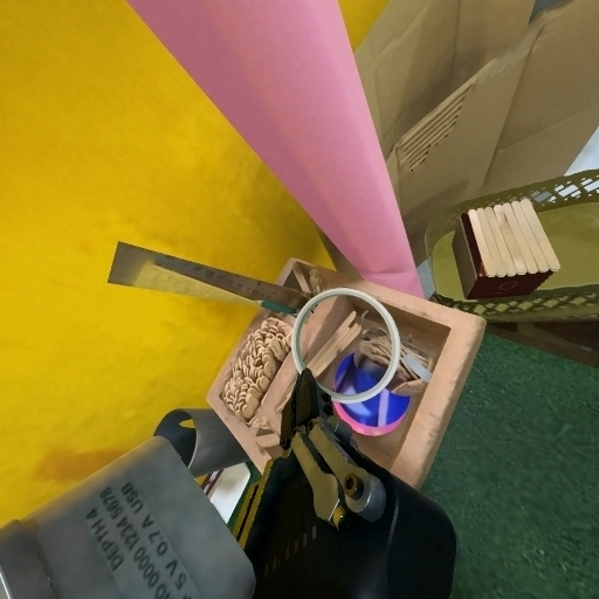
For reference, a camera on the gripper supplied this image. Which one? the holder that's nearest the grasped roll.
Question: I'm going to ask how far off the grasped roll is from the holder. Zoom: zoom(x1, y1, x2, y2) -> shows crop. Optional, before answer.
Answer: zoom(180, 220, 530, 570)
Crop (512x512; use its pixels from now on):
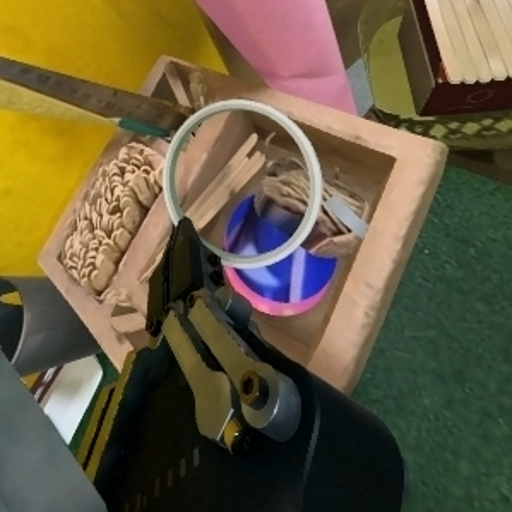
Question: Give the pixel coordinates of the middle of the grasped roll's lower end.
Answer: (235, 180)
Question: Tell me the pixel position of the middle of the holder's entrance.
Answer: (258, 216)
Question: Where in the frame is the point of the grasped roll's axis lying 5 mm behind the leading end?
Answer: (232, 180)
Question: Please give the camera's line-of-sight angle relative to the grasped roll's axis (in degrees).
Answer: 21 deg
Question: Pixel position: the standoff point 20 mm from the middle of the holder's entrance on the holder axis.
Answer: (251, 210)
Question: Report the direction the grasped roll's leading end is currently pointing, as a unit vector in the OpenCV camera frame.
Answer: [0.52, 0.14, 0.84]
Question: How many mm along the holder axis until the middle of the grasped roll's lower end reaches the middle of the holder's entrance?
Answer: Can't tell exactly when looking along the axis: roughly 19 to 40 mm. A side view would settle it.
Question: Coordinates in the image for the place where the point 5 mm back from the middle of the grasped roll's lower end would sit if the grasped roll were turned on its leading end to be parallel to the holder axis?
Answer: (233, 177)
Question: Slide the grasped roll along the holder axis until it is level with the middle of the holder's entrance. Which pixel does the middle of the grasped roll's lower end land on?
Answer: (246, 191)
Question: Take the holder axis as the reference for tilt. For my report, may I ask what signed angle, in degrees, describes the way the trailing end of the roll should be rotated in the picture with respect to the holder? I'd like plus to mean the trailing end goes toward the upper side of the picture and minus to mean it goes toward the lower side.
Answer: +15°
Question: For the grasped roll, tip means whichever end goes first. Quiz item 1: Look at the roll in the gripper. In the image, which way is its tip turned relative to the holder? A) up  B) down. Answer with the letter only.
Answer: A
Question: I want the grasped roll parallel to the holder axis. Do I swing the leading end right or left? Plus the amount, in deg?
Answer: left, 9 deg
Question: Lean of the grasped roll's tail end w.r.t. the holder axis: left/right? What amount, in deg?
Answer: left, 9 deg
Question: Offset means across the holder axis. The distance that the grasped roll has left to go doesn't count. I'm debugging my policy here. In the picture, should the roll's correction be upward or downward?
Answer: Downward
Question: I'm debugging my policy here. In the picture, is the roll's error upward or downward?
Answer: Upward
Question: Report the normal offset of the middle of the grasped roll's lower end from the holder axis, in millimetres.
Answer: 16 mm
